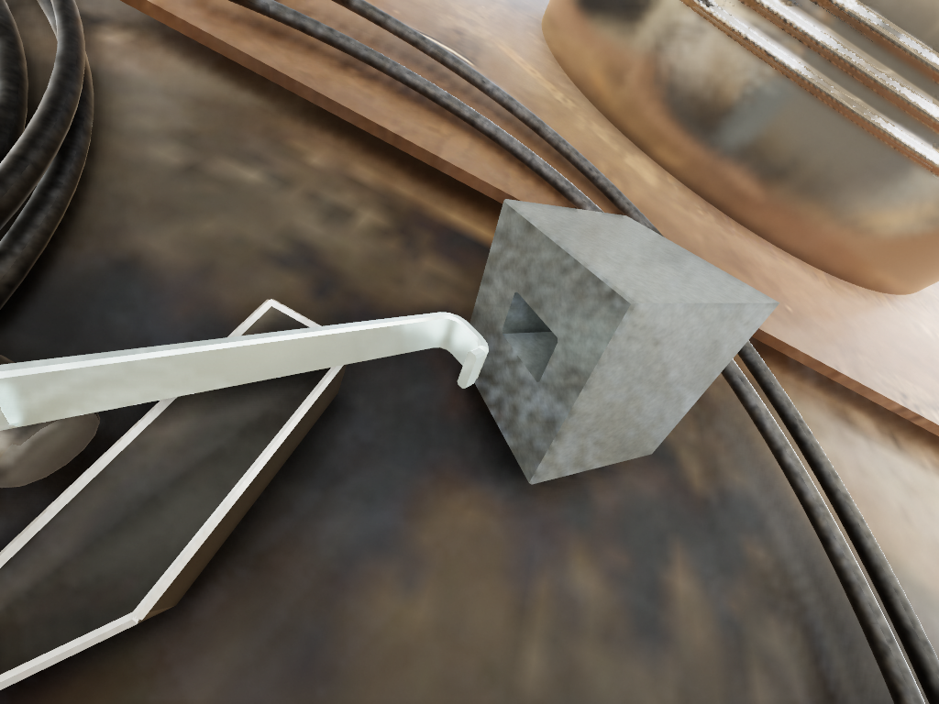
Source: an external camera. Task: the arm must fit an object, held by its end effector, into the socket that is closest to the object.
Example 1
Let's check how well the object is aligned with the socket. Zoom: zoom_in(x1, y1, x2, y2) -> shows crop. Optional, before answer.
zoom_in(150, 70, 630, 550)
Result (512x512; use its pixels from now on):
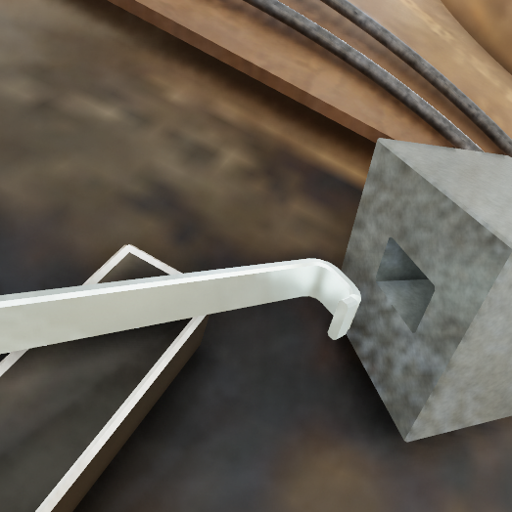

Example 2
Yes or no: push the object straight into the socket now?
No. Tilt the object's tail end 6 degrees toward the top of the picture and 14 degrees to the far side, pivoting on its leading end. Shift the object 1.5 mm toward the top of the picture. Then push it straight in.
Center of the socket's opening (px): x=401, y=283
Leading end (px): x=342, y=293
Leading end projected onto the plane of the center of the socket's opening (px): x=398, y=290
